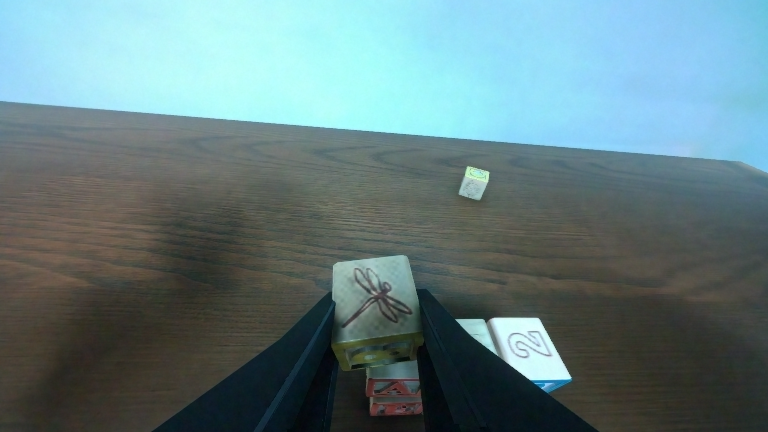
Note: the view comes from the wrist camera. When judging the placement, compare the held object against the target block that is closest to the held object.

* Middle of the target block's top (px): (399, 343)
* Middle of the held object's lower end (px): (377, 327)
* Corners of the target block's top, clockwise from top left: (370, 312), (424, 313), (434, 379), (369, 379)
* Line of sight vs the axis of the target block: 23 deg
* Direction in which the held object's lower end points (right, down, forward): [0.01, 0.72, 0.69]
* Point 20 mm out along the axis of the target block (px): (406, 324)
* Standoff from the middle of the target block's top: 18 mm
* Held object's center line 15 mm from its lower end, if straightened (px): (380, 310)
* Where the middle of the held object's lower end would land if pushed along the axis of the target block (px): (374, 343)
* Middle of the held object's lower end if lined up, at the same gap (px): (405, 326)
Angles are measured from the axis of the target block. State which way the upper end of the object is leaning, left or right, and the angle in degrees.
Left, 5 degrees
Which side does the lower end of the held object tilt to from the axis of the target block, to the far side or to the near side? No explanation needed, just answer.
Far side
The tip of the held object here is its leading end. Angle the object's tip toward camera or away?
toward
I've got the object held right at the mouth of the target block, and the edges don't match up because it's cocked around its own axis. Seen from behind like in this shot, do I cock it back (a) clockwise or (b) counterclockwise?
a
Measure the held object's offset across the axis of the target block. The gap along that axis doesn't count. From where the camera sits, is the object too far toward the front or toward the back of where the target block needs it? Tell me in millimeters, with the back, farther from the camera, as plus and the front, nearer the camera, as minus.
-4 mm
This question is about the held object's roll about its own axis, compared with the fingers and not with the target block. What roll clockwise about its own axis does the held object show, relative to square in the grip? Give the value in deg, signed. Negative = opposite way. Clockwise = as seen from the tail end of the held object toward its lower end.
-7
